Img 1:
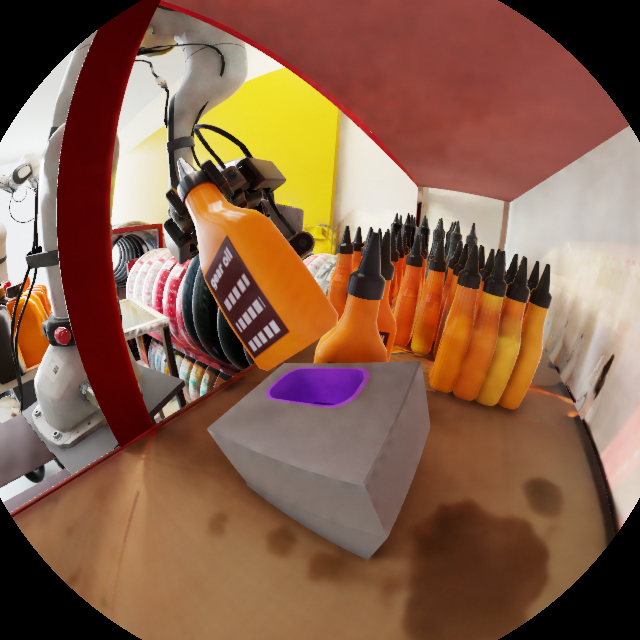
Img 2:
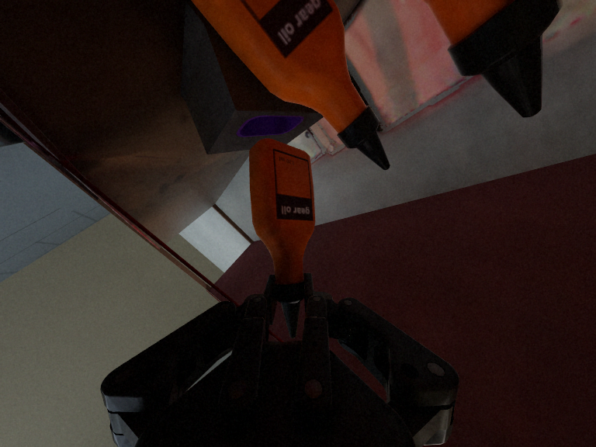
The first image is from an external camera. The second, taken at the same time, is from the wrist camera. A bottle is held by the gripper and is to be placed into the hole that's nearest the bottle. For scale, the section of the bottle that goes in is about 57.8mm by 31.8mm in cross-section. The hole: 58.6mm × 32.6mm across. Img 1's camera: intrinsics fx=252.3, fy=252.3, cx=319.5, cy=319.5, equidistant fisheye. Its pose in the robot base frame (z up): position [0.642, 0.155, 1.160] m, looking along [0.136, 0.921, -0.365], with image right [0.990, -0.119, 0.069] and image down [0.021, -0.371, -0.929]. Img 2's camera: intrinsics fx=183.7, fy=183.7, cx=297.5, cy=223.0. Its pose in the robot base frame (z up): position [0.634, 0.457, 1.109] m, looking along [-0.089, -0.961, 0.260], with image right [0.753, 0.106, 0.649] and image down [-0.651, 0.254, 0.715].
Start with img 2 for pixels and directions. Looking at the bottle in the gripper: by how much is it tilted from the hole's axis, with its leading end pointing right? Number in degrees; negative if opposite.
14
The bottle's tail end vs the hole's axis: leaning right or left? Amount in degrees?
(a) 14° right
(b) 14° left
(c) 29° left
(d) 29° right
b
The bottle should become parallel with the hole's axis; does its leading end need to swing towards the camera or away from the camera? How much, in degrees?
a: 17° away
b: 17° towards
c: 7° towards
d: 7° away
b
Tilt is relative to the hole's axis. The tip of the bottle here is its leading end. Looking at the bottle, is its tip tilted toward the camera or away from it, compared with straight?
away
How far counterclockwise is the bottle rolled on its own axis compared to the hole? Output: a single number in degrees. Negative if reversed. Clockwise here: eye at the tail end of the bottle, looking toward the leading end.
-1
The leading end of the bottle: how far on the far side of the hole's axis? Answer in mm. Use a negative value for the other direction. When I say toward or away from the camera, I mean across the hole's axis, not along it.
0.1
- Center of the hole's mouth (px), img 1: [313, 384]
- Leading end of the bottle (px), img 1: [300, 349]
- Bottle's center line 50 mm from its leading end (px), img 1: [250, 274]
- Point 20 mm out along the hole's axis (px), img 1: [301, 354]
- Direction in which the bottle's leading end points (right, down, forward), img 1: [0.57, 0.82, -0.01]
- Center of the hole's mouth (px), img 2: [272, 126]
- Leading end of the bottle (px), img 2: [281, 152]
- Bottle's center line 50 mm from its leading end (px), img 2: [284, 204]
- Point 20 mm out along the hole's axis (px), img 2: [279, 148]
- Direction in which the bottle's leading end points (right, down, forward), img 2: [-0.07, -0.99, 0.13]
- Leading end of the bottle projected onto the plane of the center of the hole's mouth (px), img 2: [272, 126]
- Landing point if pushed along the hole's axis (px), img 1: [314, 384]
